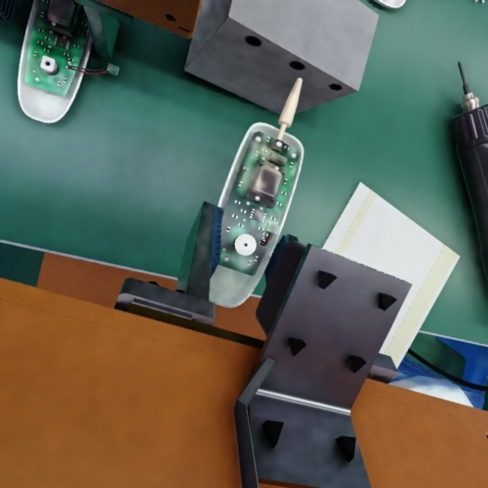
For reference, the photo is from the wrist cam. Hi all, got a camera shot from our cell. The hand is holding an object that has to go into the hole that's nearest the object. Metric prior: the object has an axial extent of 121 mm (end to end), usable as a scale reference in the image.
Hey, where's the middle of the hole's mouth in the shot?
[297, 65]
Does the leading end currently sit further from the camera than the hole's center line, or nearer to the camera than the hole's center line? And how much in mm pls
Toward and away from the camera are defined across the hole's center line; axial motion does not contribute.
6 mm nearer
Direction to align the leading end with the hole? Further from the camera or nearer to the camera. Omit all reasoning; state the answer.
further
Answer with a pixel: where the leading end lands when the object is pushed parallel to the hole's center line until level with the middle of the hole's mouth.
[304, 61]
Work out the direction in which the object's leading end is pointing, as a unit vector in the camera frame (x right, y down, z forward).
[0.33, -0.94, 0.04]
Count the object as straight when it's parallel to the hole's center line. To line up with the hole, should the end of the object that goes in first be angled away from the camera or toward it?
toward
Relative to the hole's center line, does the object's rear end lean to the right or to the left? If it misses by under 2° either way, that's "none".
left
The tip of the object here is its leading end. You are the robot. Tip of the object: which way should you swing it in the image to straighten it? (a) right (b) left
b
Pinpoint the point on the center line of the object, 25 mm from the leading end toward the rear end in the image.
[284, 125]
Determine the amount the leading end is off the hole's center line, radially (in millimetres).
6
